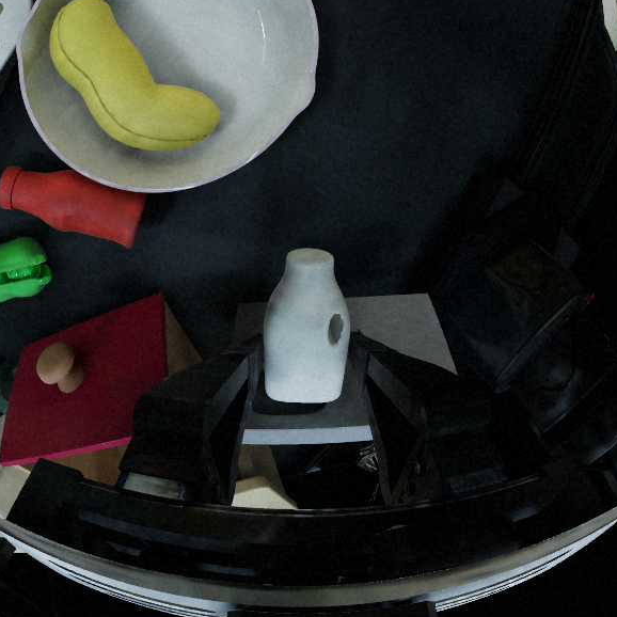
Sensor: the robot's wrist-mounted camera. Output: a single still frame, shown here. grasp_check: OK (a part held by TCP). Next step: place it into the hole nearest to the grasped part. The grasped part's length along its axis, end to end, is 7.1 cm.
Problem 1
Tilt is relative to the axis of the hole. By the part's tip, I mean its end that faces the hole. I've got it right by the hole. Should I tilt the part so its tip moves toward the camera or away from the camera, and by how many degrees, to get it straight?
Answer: Tip away from the camera, 16°

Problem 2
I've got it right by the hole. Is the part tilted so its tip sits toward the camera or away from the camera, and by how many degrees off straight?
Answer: Tip toward the camera, 16°

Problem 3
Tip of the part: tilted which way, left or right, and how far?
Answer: 8° to the left

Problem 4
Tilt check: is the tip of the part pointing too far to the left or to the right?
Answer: left

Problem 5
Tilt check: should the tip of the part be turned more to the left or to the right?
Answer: right

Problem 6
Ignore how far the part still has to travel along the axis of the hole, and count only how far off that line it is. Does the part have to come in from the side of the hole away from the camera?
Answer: No

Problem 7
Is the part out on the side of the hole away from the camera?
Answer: No

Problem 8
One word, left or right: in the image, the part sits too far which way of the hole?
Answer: right
